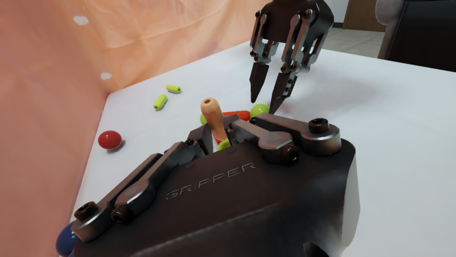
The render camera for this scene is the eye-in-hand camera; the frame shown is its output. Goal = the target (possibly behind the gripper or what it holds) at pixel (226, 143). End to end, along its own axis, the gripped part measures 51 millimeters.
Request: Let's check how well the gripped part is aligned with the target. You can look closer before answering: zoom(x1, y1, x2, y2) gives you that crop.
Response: zoom(160, 80, 260, 180)
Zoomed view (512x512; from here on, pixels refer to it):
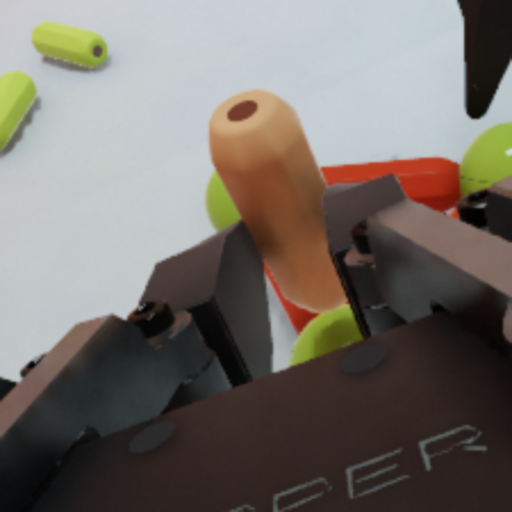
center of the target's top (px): (342, 327)
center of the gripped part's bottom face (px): (328, 291)
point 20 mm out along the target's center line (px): (323, 267)
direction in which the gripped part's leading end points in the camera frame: [0.29, 0.67, 0.68]
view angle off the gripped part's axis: 45 degrees
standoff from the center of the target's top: 15.3 mm
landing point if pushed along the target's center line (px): (342, 336)
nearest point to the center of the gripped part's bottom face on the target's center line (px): (328, 282)
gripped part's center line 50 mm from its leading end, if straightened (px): (267, 100)
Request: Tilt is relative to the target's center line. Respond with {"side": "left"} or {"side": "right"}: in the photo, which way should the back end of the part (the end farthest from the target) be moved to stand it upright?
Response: {"side": "right"}
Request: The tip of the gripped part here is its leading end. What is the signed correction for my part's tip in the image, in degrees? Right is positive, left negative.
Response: -5°
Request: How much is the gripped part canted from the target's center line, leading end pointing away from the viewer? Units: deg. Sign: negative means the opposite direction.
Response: 1
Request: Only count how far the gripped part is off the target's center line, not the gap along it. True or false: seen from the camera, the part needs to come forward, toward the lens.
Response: False
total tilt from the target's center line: 6 degrees
